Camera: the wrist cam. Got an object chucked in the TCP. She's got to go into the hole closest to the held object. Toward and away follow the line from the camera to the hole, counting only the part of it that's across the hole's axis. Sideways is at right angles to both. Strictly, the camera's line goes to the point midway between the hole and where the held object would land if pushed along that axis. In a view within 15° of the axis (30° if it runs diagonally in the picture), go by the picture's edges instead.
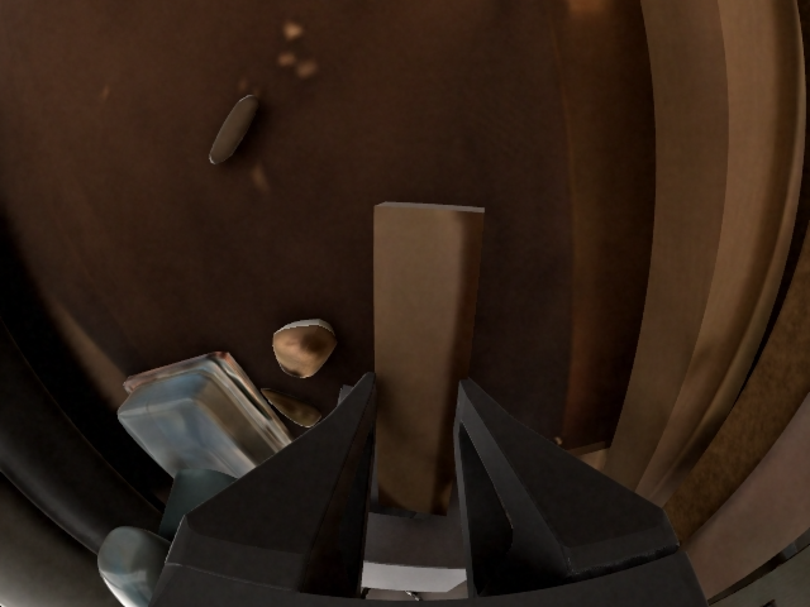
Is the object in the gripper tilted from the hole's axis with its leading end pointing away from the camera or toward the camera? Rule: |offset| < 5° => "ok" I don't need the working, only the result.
ok
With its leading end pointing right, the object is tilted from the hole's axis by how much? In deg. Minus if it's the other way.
+17.2
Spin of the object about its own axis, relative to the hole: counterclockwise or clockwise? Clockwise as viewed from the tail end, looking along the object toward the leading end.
clockwise
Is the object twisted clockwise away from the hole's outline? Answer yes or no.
Yes
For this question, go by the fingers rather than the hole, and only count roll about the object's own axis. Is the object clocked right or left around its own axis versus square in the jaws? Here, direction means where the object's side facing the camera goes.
left
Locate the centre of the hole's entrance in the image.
[397, 503]
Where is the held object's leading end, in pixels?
[414, 500]
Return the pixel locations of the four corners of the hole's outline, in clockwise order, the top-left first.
[365, 486], [429, 495], [430, 520], [363, 511]
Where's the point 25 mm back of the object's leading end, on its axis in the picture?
[417, 459]
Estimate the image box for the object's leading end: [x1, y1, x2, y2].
[378, 484, 450, 516]
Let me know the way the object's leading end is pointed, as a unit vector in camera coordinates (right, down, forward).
[-0.02, 0.93, 0.37]
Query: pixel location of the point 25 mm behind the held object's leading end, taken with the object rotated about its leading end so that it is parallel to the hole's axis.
[435, 469]
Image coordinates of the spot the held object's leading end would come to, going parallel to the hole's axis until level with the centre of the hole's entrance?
[410, 506]
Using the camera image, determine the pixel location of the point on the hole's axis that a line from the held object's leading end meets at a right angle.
[401, 497]
